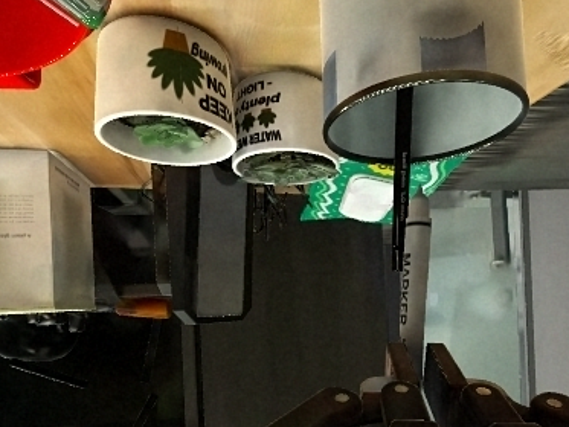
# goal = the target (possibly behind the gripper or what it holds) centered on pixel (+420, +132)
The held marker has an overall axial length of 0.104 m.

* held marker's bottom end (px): (419, 183)
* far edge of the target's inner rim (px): (422, 163)
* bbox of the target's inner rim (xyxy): [329, 81, 522, 164]
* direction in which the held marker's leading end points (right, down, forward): [0.05, -1.00, 0.02]
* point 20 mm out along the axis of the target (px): (423, 185)
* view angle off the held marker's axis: 72.7 deg

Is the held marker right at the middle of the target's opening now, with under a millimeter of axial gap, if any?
no
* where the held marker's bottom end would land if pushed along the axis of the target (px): (418, 149)

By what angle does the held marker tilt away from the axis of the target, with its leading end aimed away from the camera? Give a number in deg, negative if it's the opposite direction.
1.8

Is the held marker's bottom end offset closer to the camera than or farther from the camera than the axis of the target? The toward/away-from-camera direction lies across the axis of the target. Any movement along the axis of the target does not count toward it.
farther

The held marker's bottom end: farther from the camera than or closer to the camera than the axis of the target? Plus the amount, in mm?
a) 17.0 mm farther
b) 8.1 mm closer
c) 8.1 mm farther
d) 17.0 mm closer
a

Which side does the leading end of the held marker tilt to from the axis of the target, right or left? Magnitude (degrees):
right, 5.2 deg

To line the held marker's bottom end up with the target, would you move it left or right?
right
